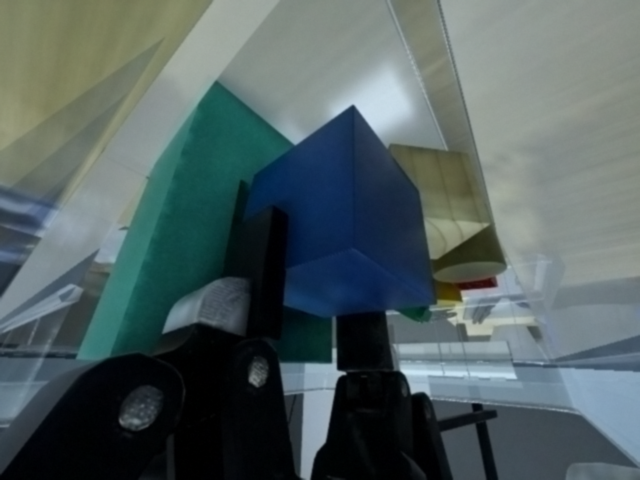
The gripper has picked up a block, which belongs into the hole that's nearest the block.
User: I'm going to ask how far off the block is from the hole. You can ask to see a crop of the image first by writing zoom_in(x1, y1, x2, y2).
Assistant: zoom_in(140, 100, 410, 370)
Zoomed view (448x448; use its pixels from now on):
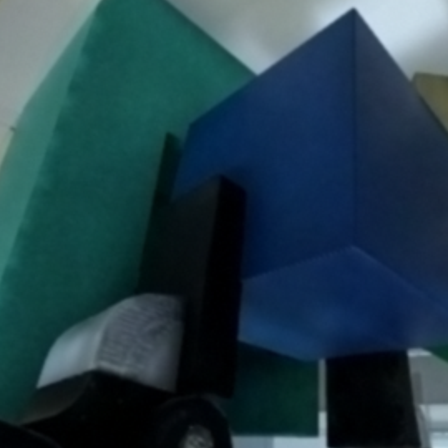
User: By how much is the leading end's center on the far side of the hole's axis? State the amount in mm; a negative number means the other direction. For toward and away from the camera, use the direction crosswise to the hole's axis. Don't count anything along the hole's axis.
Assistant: -0.2
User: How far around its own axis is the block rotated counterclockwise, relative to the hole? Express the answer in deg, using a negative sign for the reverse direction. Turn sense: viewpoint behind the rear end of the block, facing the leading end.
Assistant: -3.8
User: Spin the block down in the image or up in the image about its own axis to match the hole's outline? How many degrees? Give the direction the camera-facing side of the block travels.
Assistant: 3.8° down
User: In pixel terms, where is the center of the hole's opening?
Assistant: [234, 251]
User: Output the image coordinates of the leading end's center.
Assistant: [249, 247]
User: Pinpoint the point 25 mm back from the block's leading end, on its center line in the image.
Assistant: [321, 221]
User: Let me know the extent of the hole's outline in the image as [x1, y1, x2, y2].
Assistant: [127, 131, 297, 359]
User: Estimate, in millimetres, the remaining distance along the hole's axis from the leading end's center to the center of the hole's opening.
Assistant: 6.3 mm
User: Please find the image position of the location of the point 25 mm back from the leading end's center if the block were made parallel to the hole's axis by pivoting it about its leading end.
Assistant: [321, 220]
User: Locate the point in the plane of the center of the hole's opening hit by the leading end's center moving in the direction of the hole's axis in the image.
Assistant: [234, 253]
